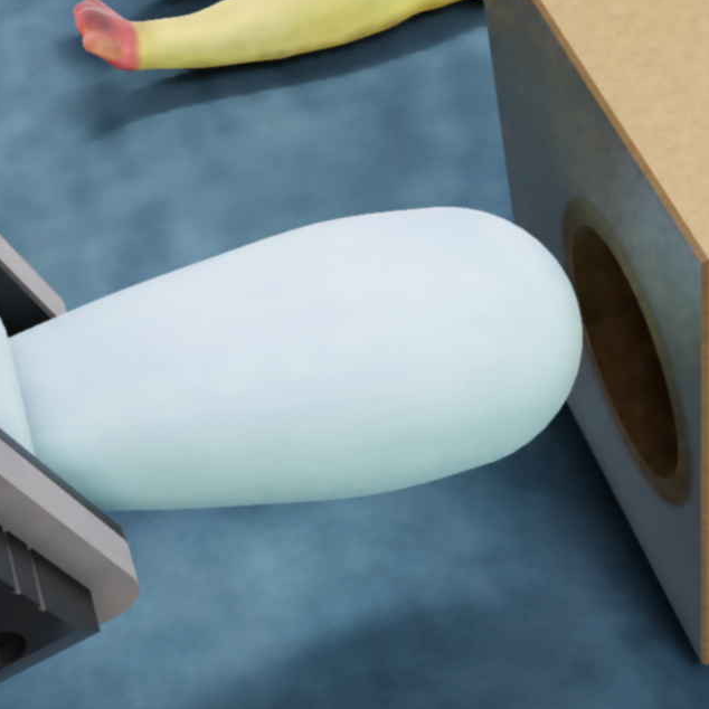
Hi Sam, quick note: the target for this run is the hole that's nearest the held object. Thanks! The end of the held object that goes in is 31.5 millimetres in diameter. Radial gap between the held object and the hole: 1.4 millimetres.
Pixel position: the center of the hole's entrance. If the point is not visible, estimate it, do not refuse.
(622, 353)
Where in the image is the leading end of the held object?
(570, 313)
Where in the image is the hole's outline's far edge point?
(596, 360)
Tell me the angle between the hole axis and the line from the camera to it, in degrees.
77
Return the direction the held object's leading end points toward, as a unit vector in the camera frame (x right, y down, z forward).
[0.91, -0.21, 0.35]
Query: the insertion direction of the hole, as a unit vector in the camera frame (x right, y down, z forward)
[0.93, -0.33, 0.18]
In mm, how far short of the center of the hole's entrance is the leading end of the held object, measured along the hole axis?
6.7 mm
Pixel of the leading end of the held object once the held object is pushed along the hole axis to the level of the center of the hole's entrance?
(621, 296)
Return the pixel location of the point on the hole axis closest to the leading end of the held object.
(574, 370)
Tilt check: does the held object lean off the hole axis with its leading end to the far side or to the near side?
Far side
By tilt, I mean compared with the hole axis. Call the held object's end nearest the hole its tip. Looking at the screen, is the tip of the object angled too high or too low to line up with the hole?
Too low
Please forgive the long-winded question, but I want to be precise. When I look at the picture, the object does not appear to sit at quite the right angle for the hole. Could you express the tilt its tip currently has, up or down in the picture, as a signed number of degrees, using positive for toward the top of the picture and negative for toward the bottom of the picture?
-6°
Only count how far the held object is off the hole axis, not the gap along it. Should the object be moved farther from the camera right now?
Yes
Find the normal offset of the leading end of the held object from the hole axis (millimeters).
11.8
